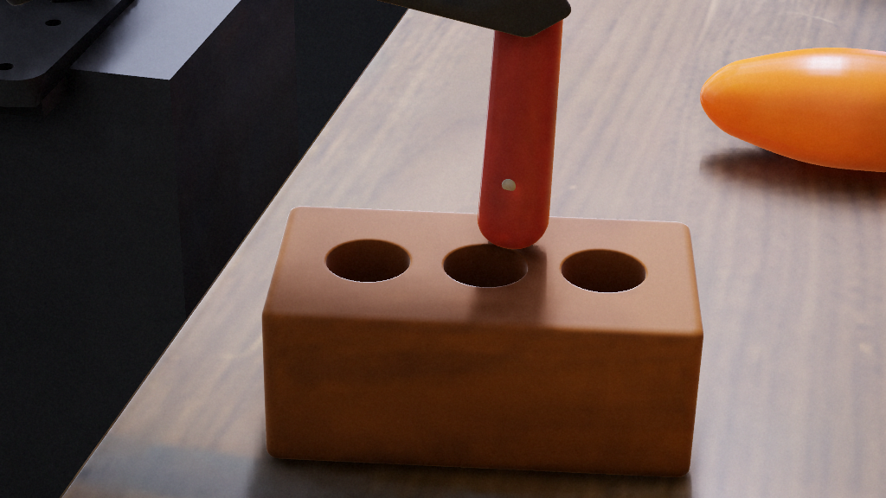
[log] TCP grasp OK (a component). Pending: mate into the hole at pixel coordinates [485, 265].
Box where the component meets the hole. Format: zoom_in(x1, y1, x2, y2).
zoom_in(330, 0, 720, 390)
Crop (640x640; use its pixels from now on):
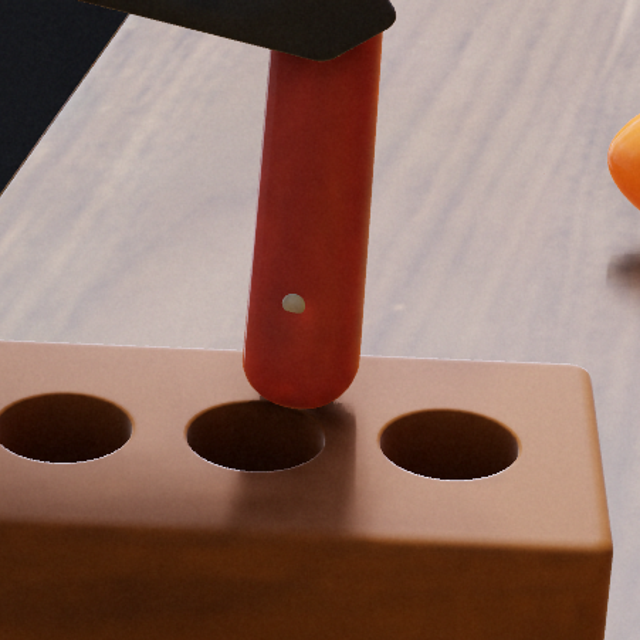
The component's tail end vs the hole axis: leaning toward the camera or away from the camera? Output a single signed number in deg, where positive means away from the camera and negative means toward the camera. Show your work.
If it were straight, the component would be seen about 61° from end-on
It's seen about 60° from end-on
Its tail end leans 61 - 60 = 1° toward the camera, so its bottom points away from the camera
Answer: -1
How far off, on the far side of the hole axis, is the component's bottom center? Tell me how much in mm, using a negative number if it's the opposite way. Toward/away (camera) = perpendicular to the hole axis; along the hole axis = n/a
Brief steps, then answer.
Bottom at (298, 396), hole at (255, 436)
Gap along the axis ≈ 1.7 mm
Pushed straight in, it lands at (298, 406)
Its miss has a component of 30.7 px away from the camera
Scale that way ≈ 3.4 px/mm
Offset = 30.7 / 3.4 = 9.0 mm
Answer: 9.0
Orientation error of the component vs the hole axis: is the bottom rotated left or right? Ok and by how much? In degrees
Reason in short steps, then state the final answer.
Bottom at (298, 396)
30 mm back along its center line: (309, 213)
If it were straight, that would be at (304, 211)
The difference has a component of 4.6 px right
At about 7.07 px/mm, that's 4.6 / 7.07 = 0.7 mm
Its tail end leans asin(0.7 / 30) = 1° that way, so its bottom points left
Answer: 1° left
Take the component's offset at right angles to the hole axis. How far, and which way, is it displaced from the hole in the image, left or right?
6.0 mm right
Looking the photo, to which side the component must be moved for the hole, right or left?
Left
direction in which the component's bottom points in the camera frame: [-0.03, 0.86, 0.51]
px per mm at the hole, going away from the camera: 3.5
